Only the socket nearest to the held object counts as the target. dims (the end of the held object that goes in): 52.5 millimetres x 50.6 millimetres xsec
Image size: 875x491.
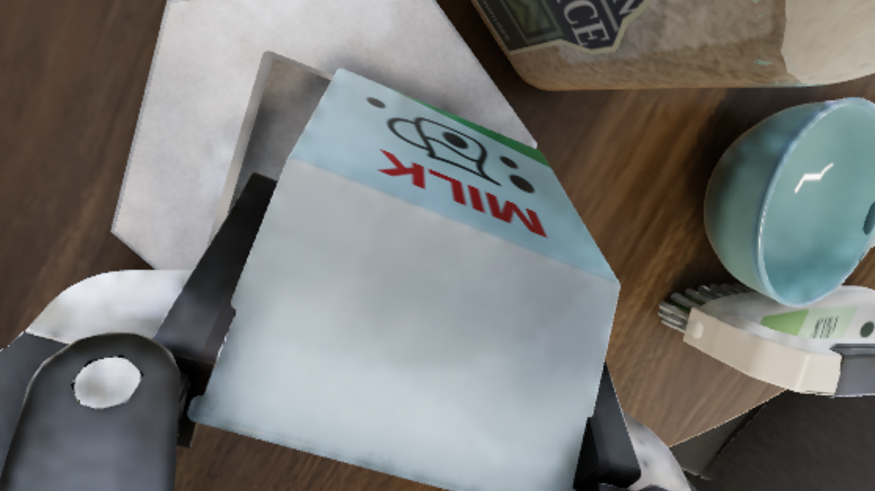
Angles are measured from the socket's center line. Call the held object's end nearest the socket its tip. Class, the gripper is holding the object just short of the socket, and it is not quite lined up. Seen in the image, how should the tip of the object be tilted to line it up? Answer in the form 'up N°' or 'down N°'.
down 16°
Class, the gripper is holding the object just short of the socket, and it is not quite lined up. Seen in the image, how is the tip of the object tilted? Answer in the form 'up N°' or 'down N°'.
up 16°
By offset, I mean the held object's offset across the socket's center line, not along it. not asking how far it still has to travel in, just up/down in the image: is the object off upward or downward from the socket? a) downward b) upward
a
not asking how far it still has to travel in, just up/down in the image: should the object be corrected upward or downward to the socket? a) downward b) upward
b
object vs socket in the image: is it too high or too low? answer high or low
low
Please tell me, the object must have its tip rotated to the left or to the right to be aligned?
To the left.
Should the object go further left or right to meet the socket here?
left
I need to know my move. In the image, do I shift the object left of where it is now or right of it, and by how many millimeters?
Left of it, 16.1 mm
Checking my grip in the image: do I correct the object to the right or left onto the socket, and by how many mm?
Left, 16.1 mm
